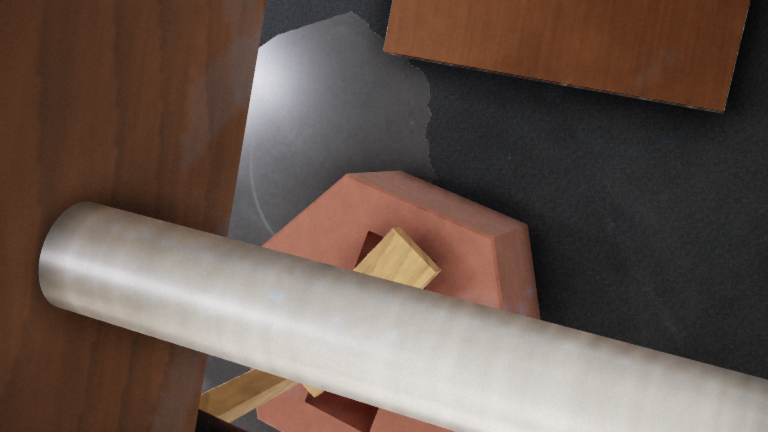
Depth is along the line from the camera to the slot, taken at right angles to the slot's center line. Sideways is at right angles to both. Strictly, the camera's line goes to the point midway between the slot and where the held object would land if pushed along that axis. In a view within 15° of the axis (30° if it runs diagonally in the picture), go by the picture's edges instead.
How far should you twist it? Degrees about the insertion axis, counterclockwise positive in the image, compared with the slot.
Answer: +22.0
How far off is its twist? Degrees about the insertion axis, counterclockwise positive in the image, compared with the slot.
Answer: -22.0
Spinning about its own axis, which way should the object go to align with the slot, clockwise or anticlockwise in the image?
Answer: It should go anticlockwise.
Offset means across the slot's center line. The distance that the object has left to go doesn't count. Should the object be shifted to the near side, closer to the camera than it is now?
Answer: No
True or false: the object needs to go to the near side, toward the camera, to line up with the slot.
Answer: False
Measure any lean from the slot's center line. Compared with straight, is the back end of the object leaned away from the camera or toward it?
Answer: Toward the camera
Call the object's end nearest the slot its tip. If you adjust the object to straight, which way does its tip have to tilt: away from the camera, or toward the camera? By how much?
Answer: Toward the camera, 1.6 degrees
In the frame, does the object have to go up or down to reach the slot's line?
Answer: It has to go down in the frame.
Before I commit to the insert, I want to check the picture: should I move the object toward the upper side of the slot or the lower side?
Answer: Move it toward the lower side in the picture.
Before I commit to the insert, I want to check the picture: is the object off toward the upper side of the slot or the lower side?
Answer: It's off toward the upper side in the picture.
